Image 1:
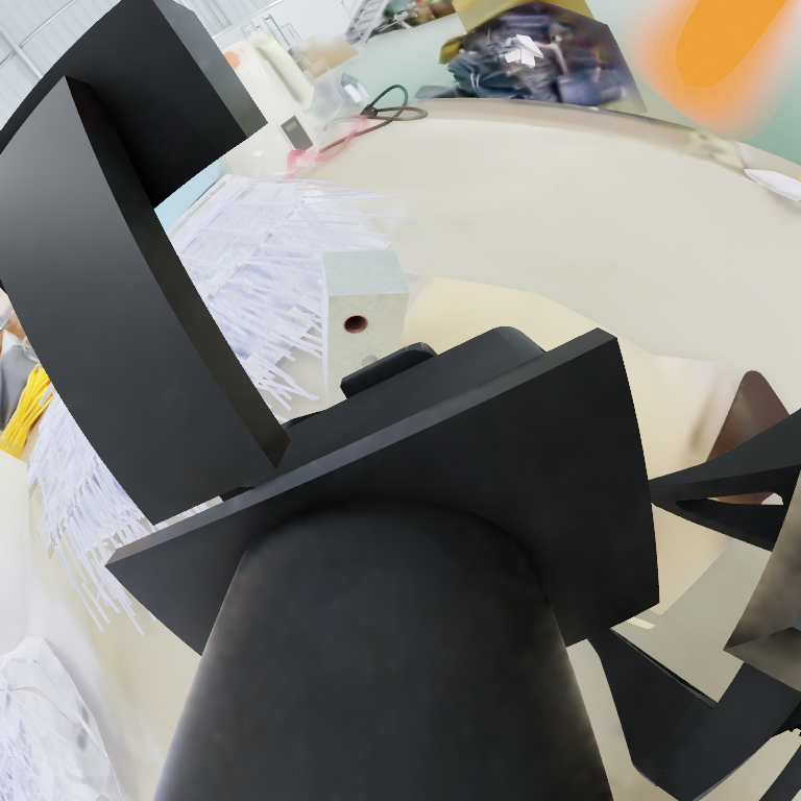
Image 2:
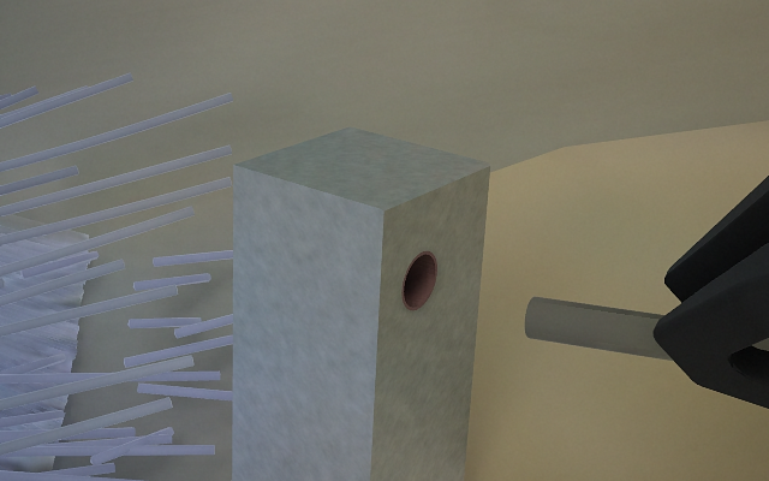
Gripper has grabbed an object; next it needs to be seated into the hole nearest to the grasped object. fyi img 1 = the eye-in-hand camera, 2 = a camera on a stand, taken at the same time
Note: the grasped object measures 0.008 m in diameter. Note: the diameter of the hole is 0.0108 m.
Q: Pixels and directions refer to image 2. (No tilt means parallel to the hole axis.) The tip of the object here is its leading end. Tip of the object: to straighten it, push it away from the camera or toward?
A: Away
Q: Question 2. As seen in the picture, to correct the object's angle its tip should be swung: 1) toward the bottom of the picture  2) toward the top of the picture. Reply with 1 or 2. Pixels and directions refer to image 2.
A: 2
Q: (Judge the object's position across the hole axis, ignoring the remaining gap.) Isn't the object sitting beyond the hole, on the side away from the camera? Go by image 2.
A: Yes
